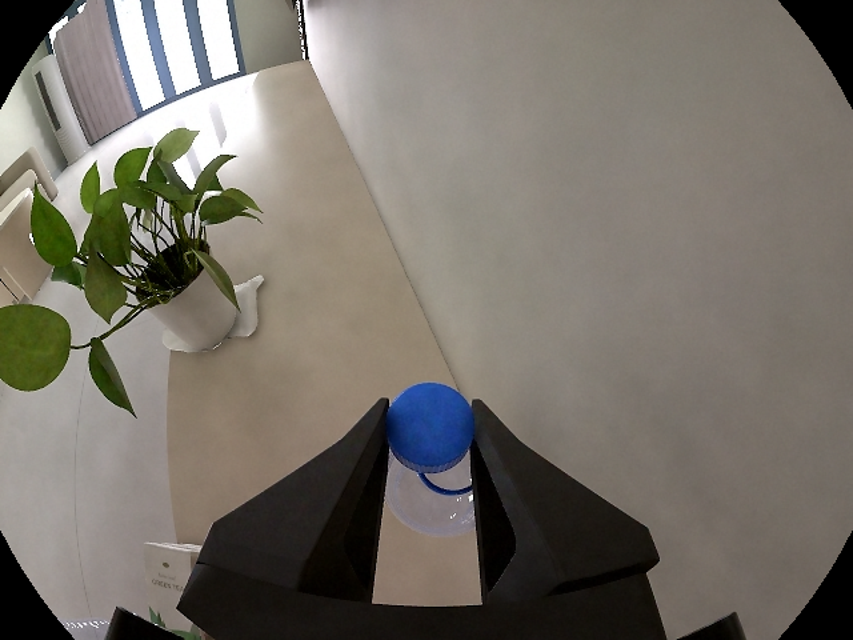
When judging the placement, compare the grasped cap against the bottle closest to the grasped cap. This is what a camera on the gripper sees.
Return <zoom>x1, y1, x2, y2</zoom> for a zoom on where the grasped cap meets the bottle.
<zoom>320, 340, 510, 530</zoom>
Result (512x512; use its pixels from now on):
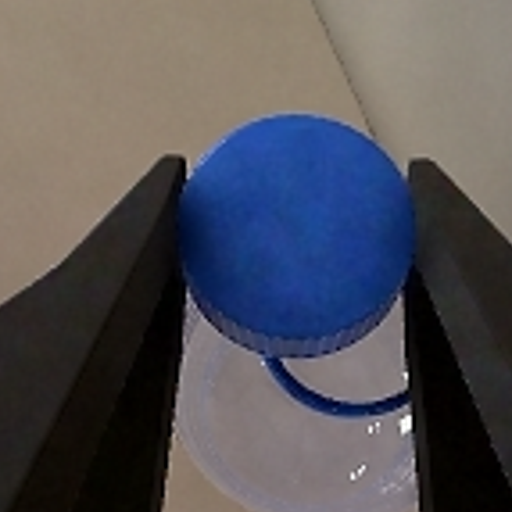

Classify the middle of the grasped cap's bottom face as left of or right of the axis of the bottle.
Left

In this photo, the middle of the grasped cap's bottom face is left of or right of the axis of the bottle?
Left

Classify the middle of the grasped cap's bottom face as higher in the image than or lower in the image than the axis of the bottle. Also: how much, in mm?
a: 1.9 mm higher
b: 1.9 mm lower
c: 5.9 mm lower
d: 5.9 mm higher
d

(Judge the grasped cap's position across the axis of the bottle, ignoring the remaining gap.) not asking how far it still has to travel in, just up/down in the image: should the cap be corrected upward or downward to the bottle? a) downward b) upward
a
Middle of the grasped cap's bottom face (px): [294, 248]
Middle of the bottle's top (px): [365, 302]
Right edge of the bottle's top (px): [459, 299]
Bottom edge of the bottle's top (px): [368, 395]
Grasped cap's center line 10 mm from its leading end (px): [296, 226]
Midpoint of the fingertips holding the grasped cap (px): [296, 192]
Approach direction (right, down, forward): [-0.02, 0.58, 0.81]
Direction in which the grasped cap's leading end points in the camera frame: [-0.01, 0.58, 0.82]
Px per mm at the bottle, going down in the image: 7.1

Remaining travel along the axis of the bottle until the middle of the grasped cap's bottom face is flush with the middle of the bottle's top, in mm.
Can't tell exactly when looking along the axis: roughly 5 to 18 mm. A side view would settle it.
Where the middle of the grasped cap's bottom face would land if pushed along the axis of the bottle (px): [293, 261]
